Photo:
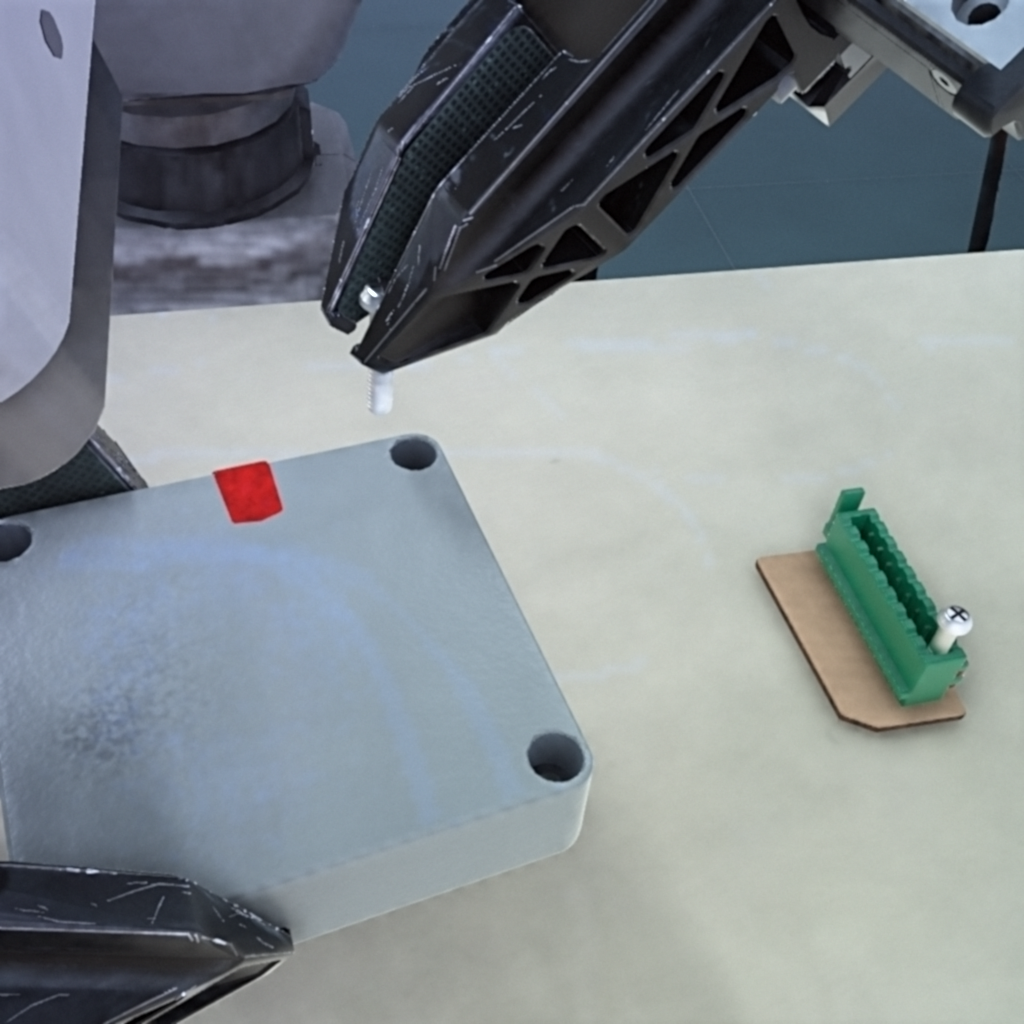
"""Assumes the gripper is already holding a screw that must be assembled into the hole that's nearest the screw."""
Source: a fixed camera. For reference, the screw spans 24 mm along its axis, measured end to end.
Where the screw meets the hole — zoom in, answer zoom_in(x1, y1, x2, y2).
zoom_in(230, 260, 500, 530)
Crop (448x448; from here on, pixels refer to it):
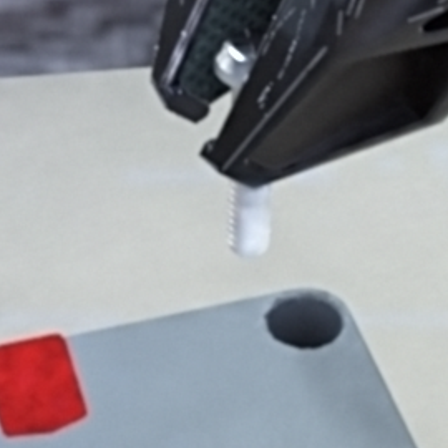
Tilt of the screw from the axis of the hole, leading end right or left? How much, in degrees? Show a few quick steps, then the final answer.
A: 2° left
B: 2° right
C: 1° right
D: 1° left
Leading end at (247, 247)
20 mm back along its center line: (253, 78)
If it were straight, that would be at (245, 87)
The difference has a component of 7.7 px right
At about 10.87 px/mm, that's 7.7 / 10.87 = 0.7 mm
Its upper end leans asin(0.7 / 20) = 2° that way, so its leading end points left
So: A
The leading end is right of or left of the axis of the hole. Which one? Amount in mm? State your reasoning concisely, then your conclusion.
Leading end at (247, 247), hole at (305, 320)
Gap along the axis ≈ 12.1 mm
Pushed straight in, it lands at (249, 333)
Its miss has a component of 56.1 px left
Scale that way ≈ 9.56 px/mm
Offset = 56.1 / 9.56 = 5.9 mm
So: Left, 5.9 mm
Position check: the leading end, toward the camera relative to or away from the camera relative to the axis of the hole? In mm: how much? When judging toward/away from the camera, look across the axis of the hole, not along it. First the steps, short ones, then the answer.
Leading end at (247, 247), hole at (305, 320)
Gap along the axis ≈ 12.1 mm
Pushed straight in, it lands at (249, 333)
Its miss has a component of 12.8 px toward the camera
Scale that way ≈ 6.71 px/mm
Offset = 12.8 / 6.71 = 1.9 mm
So: Toward, 1.9 mm
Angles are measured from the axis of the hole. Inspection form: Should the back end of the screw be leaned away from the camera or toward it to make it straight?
The back end should be leaned 4° toward the camera.
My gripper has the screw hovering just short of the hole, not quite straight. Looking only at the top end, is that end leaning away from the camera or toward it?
Away from the camera.
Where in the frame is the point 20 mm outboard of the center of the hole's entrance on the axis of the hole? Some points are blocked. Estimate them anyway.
(307, 175)
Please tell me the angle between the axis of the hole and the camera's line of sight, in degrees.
45°
